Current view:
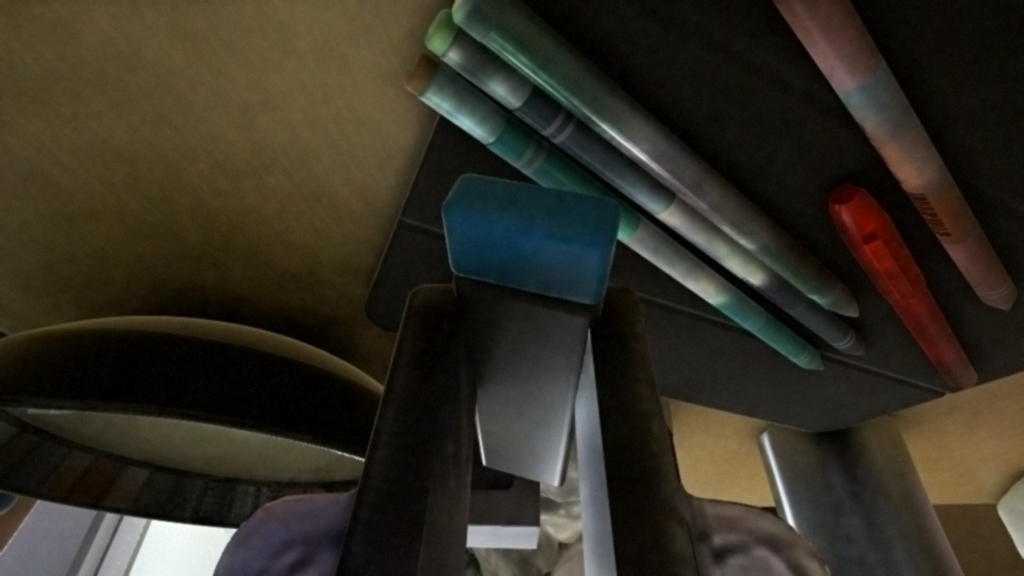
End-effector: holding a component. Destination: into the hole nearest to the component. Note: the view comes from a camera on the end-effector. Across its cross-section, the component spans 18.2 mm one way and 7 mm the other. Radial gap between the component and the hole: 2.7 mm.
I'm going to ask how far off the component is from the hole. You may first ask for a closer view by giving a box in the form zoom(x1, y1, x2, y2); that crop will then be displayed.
zoom(330, 246, 660, 576)
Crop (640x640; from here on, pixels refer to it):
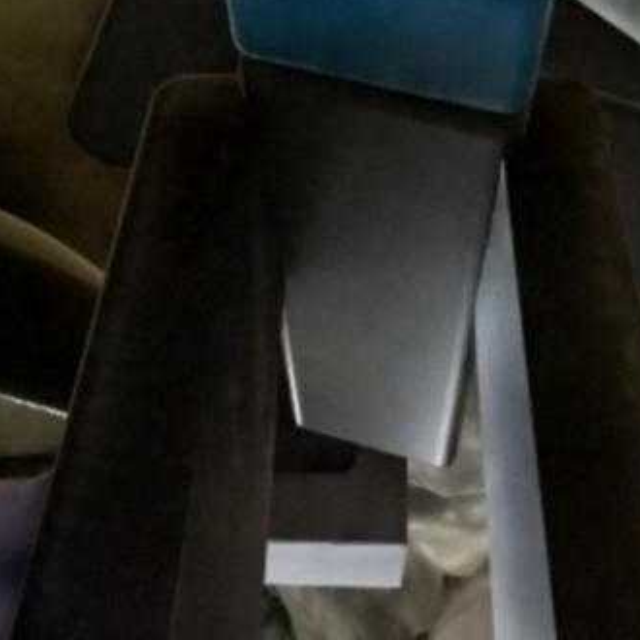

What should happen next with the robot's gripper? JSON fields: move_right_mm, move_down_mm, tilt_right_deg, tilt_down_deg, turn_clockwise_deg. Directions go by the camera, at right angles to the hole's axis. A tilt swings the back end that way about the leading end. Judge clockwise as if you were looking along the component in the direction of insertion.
{"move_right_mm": -14.4, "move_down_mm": -6.3, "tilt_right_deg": 0, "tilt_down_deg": 5, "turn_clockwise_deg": -15}

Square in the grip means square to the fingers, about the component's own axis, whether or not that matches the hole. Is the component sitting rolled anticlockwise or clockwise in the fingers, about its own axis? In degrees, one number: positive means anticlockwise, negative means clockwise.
-14

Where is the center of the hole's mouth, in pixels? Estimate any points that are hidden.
(271, 423)

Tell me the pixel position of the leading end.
(378, 420)

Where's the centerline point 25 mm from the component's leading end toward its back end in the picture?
(381, 317)

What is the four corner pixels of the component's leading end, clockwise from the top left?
(310, 368), (465, 413), (451, 475), (290, 427)

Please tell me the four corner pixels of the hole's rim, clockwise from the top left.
(191, 376), (358, 380), (356, 473), (179, 469)

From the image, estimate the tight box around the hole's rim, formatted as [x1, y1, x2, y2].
[179, 376, 358, 473]

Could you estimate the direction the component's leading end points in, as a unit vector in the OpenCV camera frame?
[0.01, 0.65, 0.76]

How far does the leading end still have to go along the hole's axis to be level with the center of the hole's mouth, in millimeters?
24.2 mm

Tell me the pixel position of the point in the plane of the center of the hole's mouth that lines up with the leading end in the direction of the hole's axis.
(377, 472)

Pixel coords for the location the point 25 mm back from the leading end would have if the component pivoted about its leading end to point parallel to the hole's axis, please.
(380, 340)
